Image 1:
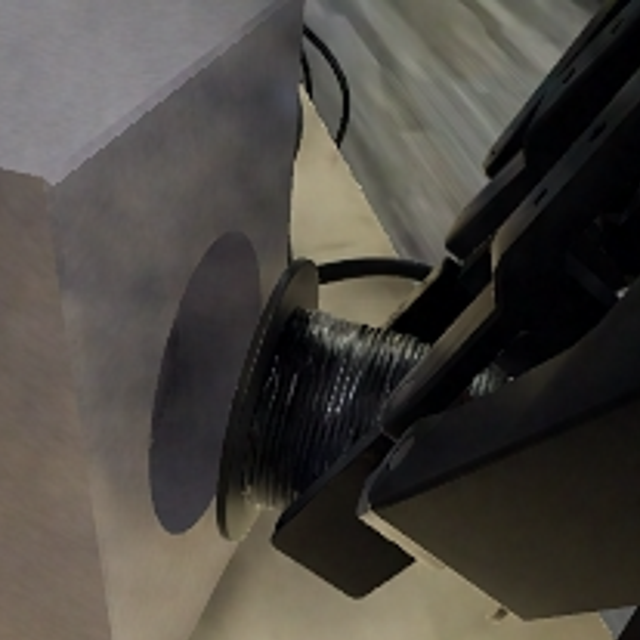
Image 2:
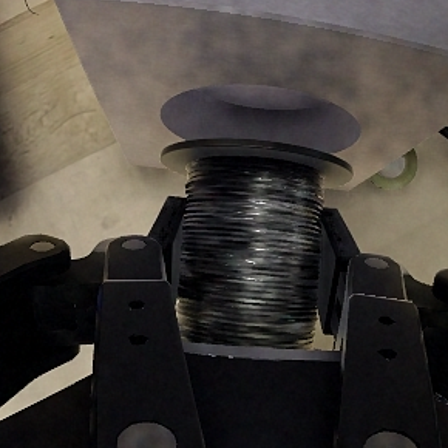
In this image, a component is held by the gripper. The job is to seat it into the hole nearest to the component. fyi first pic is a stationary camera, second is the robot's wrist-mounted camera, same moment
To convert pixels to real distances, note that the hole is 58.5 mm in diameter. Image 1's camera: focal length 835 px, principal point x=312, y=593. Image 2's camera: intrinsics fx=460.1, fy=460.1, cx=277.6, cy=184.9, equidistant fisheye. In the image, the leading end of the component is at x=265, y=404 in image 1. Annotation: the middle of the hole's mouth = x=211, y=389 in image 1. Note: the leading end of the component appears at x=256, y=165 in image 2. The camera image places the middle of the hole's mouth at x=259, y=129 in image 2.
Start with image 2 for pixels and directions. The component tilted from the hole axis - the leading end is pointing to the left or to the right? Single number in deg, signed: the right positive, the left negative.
0
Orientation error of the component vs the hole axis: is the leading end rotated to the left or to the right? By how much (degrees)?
0°
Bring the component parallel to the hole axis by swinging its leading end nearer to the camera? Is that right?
no
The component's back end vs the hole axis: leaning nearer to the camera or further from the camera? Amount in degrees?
3° further
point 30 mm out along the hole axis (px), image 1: x=359, y=427
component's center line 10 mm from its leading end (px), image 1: x=315, y=419
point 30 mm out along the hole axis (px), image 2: x=250, y=231
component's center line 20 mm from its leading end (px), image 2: x=250, y=235
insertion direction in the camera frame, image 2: [0.08, -0.97, 0.24]
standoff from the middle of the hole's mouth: 11.1 mm
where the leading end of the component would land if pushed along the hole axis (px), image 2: x=260, y=129
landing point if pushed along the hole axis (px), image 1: x=212, y=390
